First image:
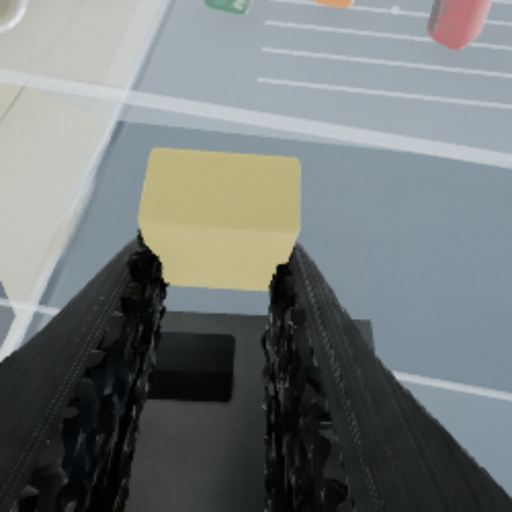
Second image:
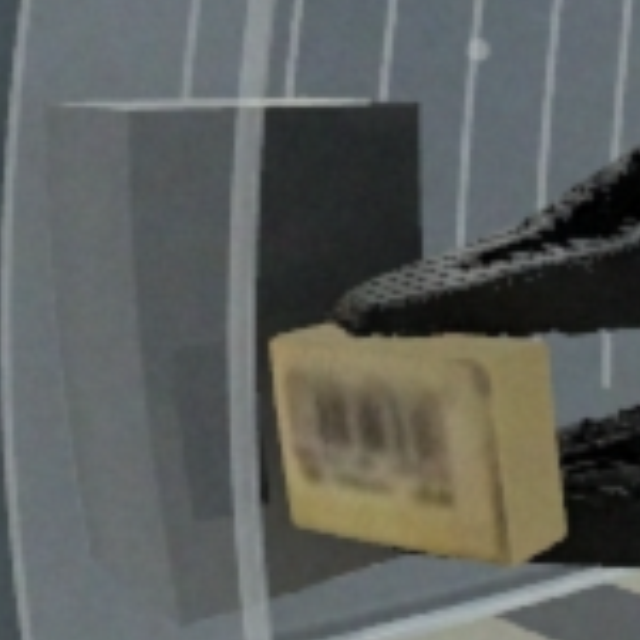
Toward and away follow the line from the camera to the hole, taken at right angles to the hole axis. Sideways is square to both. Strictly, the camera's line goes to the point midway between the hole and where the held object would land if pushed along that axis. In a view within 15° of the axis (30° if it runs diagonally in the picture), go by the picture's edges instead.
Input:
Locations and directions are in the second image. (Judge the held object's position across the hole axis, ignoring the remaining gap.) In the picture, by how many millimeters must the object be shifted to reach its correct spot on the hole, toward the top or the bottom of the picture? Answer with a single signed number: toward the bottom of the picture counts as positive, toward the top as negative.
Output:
+5 mm
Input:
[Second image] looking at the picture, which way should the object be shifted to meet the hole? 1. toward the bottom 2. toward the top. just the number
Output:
1
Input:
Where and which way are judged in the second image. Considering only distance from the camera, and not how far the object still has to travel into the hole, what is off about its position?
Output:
It is too close to the camera
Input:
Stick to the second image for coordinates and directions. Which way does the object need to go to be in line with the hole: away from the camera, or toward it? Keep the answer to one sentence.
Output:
It needs to go away from the camera.
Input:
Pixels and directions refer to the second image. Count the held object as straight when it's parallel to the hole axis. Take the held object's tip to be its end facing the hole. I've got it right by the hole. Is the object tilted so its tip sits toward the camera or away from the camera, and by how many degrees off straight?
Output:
Tip toward the camera, 12.6°
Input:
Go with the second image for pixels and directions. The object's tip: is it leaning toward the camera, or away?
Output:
toward
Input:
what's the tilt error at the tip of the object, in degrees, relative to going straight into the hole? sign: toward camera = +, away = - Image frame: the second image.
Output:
+12.6°
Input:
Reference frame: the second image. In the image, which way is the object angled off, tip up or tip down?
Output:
Tip down
